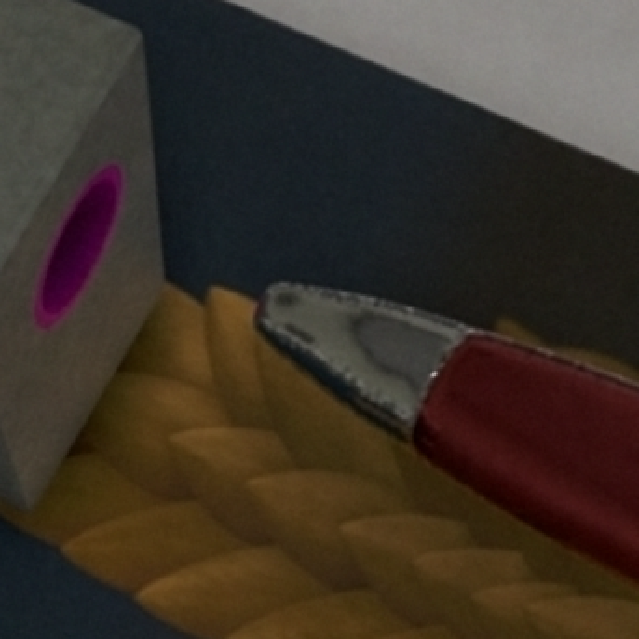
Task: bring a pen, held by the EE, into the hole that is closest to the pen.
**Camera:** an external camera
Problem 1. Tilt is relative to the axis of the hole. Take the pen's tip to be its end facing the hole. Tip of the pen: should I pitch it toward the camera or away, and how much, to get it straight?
Toward, 10°
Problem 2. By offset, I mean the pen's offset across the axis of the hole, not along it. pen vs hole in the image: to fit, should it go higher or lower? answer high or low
low
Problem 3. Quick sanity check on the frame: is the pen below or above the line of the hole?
Above
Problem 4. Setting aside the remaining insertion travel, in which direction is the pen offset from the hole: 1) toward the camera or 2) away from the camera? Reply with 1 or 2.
1
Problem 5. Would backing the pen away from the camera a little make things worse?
No
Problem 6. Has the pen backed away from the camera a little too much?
No
